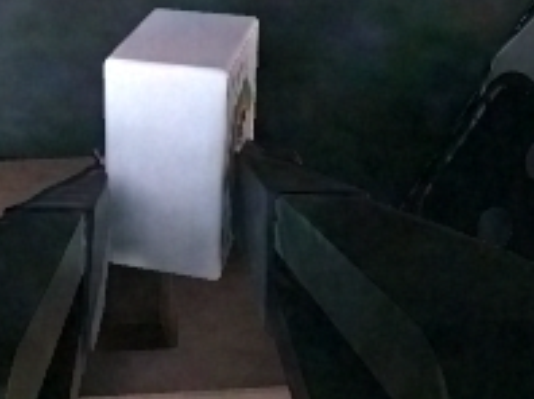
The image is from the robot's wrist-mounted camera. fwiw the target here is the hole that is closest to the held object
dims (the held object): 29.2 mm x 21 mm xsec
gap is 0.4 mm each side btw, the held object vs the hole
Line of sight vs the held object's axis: 59 deg
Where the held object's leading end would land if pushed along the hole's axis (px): (181, 284)
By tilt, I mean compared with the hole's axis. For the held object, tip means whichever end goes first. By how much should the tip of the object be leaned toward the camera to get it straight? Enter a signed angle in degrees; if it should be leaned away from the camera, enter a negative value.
-3°
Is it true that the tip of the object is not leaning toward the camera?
No
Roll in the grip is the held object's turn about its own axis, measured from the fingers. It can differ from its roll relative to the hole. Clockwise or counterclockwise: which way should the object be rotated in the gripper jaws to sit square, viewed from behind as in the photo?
Counterclockwise
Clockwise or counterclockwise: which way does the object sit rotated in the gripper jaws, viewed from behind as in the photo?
Clockwise
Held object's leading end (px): (182, 229)
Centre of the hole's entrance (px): (114, 294)
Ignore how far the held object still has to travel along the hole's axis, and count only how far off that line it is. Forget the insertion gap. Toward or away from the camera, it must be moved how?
Toward the camera
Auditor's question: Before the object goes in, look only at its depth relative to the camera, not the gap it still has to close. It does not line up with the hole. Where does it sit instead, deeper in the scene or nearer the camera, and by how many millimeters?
Deeper in the scene, 2.9 mm
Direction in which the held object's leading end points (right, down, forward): [0.00, 0.93, 0.37]
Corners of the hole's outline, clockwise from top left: (56, 249), (165, 244), (184, 347), (53, 355)
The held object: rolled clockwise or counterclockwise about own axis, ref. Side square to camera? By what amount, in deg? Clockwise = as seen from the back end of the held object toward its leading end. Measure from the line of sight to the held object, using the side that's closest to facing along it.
13 deg clockwise
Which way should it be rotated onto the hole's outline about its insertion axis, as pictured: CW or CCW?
CCW
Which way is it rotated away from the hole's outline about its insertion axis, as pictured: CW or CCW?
CW
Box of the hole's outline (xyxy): [53, 244, 184, 355]
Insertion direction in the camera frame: [0.01, 0.91, 0.42]
